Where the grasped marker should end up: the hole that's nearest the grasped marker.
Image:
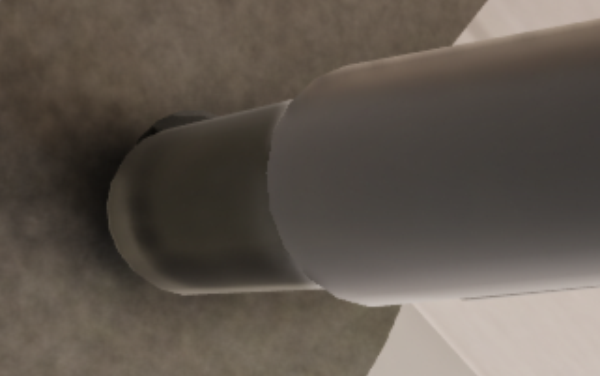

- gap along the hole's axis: 0.0015 m

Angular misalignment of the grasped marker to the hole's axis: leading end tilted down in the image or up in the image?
down

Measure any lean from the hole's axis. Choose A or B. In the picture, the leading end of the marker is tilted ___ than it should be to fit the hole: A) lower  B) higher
A
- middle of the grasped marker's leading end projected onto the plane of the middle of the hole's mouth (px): (157, 213)
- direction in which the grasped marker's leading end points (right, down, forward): [-0.64, 0.09, 0.77]

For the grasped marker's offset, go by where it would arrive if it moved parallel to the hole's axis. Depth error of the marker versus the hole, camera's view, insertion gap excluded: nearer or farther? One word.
nearer

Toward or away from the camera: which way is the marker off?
Toward the camera
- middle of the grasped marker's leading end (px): (169, 214)
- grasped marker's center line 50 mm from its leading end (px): (513, 167)
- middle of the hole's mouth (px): (194, 200)

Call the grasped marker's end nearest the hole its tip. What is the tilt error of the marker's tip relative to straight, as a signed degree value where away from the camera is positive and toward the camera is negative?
+11°

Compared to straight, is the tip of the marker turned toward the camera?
No
